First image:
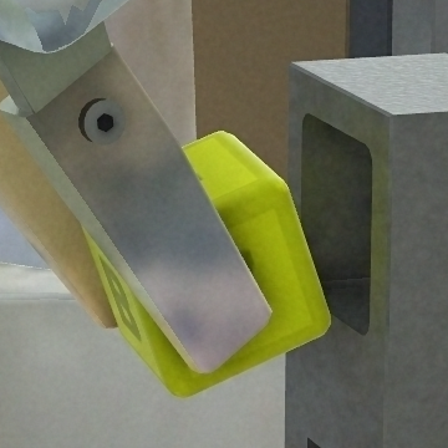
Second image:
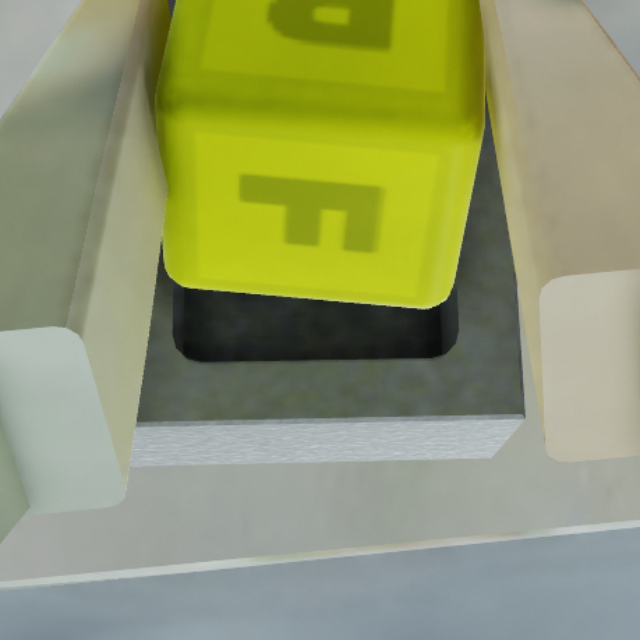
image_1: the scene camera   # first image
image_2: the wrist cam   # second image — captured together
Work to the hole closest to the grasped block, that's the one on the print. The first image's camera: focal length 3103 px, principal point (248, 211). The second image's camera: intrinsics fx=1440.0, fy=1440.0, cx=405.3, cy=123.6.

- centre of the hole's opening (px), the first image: (335, 222)
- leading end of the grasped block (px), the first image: (283, 226)
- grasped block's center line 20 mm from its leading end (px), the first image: (189, 268)
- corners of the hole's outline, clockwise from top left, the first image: (302, 109), (372, 148), (369, 340), (299, 291)
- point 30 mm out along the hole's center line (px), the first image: (186, 234)
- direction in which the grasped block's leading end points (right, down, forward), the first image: [0.89, -0.40, 0.20]
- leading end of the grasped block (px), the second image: (317, 198)
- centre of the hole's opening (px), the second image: (315, 222)
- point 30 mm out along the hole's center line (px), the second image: (320, 142)
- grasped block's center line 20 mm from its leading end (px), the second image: (325, 88)
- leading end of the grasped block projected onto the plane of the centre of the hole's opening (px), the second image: (316, 223)
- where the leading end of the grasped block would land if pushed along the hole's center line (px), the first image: (334, 221)
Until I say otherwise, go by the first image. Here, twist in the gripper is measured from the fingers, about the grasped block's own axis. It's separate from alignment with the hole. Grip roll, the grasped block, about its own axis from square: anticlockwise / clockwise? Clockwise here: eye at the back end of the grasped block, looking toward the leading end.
clockwise
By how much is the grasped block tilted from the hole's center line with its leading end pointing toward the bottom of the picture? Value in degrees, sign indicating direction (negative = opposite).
-19
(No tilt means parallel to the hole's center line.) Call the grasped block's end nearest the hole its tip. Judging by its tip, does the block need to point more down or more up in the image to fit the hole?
down
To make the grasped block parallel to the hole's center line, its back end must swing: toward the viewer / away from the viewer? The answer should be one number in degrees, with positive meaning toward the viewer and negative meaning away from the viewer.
7
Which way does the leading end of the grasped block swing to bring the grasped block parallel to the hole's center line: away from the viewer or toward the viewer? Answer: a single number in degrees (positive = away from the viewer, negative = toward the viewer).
7
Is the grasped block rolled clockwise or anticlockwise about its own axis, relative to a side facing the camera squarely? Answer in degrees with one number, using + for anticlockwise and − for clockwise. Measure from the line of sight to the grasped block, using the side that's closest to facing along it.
-27
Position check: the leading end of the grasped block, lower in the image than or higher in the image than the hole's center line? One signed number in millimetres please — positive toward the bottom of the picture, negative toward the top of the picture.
-0.1
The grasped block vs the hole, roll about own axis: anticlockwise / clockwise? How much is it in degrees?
6 degrees clockwise
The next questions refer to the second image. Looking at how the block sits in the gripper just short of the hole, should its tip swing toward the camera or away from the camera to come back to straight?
Its tip should swing 21° away from the camera.
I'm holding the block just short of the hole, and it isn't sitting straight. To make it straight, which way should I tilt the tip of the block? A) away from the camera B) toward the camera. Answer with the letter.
A
